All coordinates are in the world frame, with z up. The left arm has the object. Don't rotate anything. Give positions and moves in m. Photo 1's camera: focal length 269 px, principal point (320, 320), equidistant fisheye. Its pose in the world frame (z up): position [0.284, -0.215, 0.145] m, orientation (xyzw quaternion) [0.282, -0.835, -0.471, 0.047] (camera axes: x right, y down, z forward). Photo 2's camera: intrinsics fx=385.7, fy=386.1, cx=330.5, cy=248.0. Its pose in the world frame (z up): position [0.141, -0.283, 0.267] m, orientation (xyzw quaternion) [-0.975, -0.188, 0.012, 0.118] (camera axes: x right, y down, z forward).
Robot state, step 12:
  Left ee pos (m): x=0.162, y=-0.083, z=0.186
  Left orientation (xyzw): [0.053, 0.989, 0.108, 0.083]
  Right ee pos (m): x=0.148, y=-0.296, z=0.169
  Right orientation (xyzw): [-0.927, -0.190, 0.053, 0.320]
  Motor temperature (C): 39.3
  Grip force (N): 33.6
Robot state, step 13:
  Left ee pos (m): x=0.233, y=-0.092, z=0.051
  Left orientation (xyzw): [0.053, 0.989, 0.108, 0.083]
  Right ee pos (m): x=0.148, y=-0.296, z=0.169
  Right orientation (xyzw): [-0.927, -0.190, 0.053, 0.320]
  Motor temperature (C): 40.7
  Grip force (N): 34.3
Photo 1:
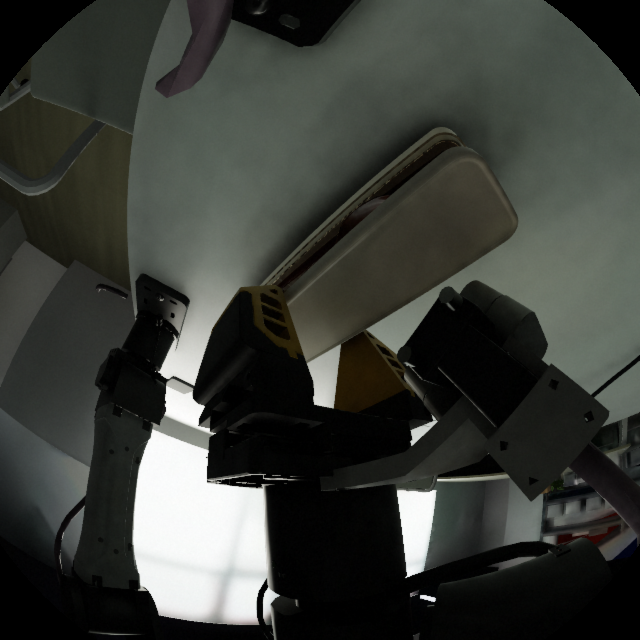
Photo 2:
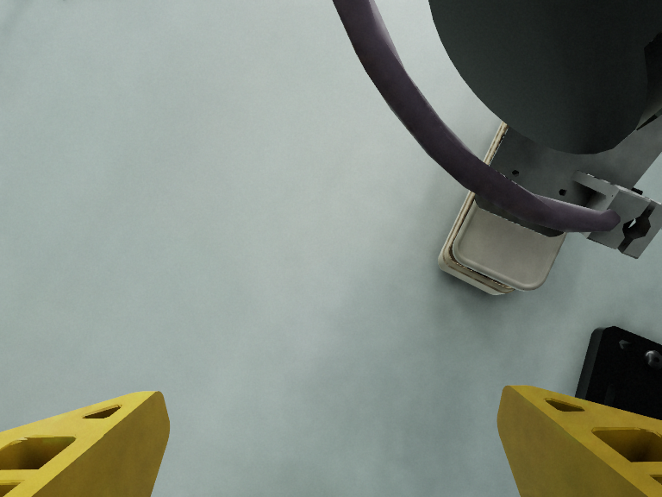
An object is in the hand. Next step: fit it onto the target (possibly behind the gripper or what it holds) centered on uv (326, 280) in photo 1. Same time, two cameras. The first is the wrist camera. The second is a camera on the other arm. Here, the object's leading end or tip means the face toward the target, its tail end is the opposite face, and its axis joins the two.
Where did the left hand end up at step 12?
x=0.162, y=-0.083, z=0.186
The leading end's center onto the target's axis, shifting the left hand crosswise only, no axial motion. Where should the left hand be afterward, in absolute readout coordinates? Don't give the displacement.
x=0.232, y=-0.090, z=0.051
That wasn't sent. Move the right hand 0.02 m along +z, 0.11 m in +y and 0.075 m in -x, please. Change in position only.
x=-0.075, y=0.110, z=0.020
